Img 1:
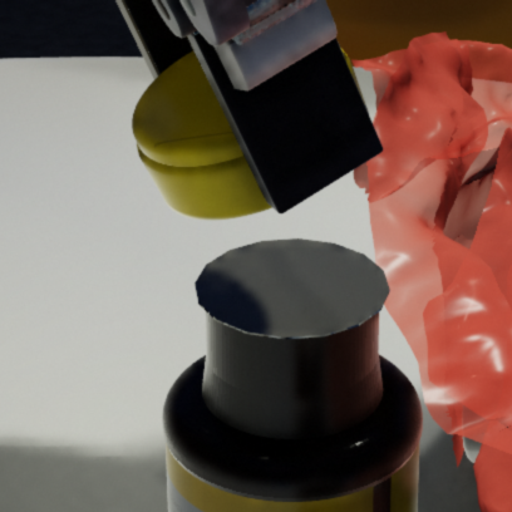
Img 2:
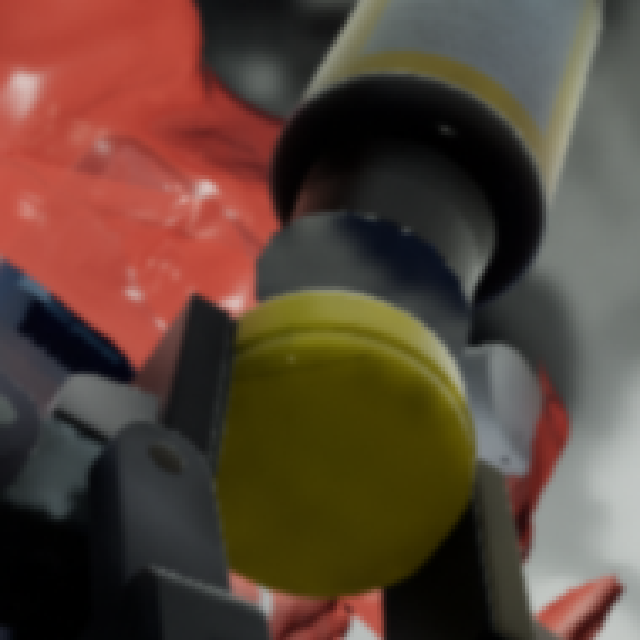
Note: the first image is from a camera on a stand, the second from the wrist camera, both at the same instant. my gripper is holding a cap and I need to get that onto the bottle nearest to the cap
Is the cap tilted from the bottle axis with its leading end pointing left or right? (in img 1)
right
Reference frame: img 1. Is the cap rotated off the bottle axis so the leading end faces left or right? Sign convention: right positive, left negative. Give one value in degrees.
21
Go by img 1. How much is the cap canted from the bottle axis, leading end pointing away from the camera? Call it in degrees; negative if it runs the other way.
3
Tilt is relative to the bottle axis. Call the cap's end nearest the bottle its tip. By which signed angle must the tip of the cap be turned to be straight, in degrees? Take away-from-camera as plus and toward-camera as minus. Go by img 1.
-3°
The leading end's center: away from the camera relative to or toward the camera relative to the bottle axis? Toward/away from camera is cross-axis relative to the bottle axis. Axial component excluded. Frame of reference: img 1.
toward
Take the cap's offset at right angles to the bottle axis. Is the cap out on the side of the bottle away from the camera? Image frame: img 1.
No
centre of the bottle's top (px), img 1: [292, 286]
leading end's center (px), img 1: [264, 151]
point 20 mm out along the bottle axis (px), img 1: [291, 190]
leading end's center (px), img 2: [325, 417]
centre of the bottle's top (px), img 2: [360, 305]
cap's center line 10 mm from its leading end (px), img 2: [323, 458]
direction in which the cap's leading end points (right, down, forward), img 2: [0.00, -0.37, 0.93]
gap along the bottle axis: 28.8 mm
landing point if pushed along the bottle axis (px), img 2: [379, 288]
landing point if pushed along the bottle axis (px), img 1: [265, 291]
